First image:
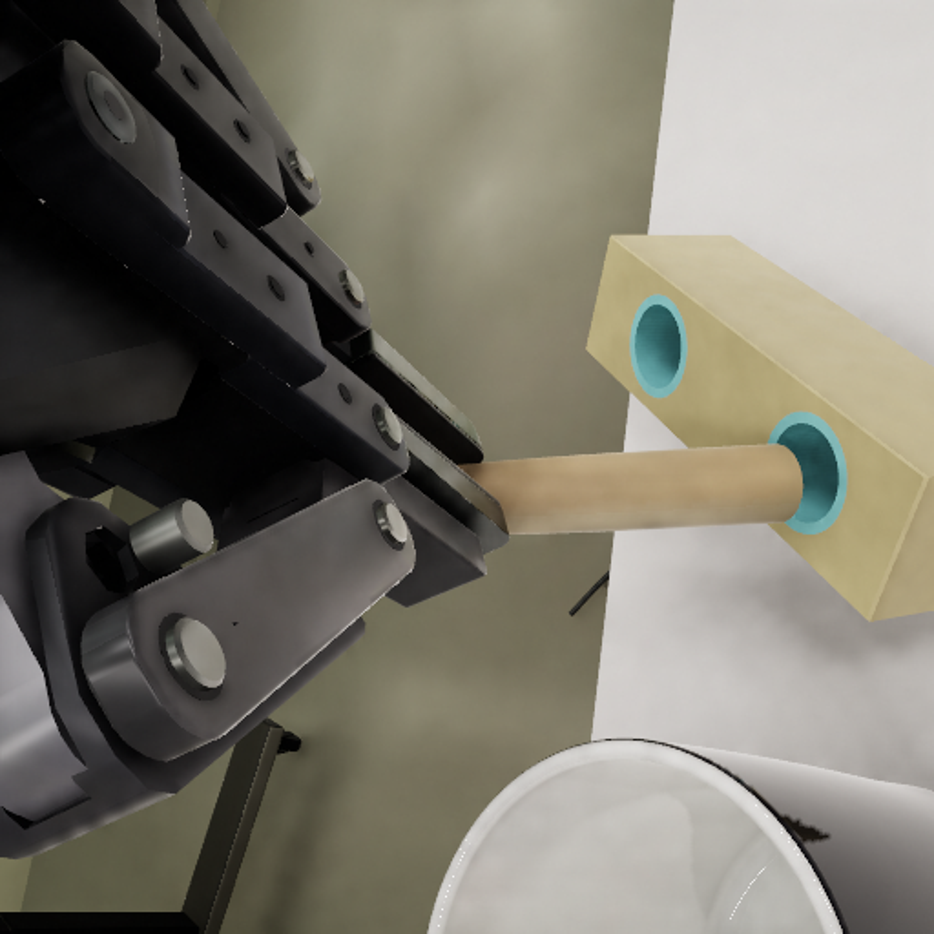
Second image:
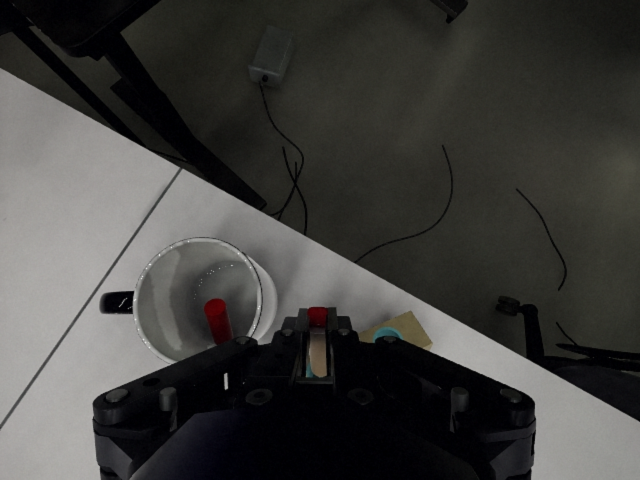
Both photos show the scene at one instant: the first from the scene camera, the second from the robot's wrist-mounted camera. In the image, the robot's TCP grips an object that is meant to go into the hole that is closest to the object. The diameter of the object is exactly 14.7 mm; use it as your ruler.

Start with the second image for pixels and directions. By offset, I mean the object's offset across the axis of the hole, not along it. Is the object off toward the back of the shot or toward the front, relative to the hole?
Toward the back
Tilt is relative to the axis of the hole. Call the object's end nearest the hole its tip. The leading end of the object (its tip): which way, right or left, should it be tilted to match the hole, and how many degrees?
Right, 2°
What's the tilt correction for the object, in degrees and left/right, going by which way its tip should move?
2° right
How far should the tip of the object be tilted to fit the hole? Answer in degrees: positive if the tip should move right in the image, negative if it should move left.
+2°
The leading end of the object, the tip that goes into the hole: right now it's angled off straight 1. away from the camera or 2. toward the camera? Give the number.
1
